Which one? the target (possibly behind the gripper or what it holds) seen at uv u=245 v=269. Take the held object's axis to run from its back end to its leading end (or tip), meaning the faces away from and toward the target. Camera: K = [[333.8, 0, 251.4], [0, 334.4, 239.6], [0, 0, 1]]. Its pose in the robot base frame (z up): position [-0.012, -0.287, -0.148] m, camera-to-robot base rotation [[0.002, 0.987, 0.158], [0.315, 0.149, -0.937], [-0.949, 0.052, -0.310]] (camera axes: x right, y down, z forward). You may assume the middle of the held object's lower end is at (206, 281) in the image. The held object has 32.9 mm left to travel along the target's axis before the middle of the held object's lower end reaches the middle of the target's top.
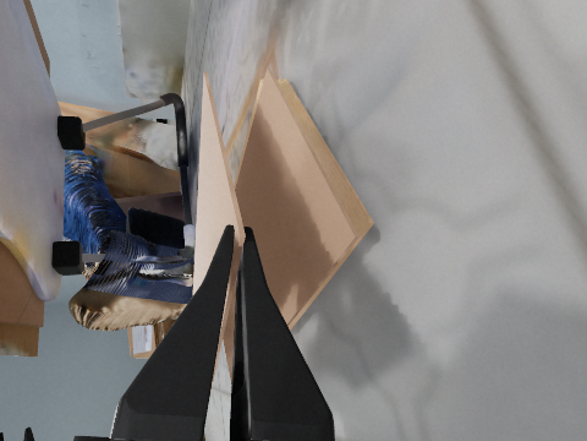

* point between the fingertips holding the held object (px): (238, 233)
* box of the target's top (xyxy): [211, 70, 329, 387]
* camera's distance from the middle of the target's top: 27.3 cm
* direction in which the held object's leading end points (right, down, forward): [0.97, -0.04, 0.24]
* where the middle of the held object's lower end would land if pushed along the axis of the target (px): (246, 278)

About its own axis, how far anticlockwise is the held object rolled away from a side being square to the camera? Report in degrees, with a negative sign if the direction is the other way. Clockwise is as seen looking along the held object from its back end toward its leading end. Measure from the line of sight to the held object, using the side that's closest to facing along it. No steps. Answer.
32.5

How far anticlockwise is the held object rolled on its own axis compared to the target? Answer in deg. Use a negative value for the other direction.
3.8

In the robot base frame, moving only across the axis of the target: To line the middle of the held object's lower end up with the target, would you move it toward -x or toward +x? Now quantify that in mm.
7 mm -x

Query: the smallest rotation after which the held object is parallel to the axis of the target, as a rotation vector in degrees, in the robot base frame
[-4, 0, 0]

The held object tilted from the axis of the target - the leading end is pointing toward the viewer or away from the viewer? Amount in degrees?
4.1° toward

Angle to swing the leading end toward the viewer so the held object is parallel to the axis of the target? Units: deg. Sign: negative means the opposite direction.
-4.1

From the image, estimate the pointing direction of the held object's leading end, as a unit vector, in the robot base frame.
[0.00, 0.07, -1.00]

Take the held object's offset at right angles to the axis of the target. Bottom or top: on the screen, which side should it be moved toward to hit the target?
top

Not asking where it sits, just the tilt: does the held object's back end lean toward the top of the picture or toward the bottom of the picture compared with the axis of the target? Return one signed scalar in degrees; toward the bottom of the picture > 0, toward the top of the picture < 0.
-1.1
